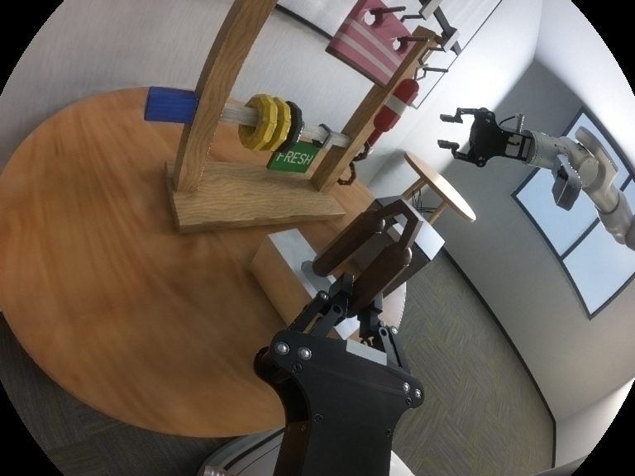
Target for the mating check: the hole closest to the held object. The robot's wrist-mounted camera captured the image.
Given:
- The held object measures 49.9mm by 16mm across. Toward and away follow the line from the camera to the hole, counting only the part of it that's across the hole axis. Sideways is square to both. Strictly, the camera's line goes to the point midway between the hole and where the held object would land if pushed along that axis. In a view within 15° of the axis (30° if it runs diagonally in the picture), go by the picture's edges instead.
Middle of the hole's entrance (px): [325, 288]
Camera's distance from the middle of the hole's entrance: 17.5 cm
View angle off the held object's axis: 52°
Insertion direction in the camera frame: [-0.50, 0.64, 0.58]
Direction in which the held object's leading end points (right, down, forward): [-0.55, 0.67, 0.50]
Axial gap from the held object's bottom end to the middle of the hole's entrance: 4 mm
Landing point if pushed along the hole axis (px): [325, 294]
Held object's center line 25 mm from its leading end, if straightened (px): [349, 272]

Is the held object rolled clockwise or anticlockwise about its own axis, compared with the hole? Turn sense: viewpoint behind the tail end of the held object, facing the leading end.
Clockwise

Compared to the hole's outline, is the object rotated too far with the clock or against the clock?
with

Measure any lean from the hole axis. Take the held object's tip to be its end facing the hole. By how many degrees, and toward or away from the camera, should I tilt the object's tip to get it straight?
6 degrees, away from the camera.

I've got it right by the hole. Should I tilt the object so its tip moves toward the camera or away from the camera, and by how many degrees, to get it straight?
Tip away from the camera, 6°

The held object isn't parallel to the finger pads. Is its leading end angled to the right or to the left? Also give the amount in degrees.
3° left

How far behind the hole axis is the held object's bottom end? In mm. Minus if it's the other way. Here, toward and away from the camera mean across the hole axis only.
-4

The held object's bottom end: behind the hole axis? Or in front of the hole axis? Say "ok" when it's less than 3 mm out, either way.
In front
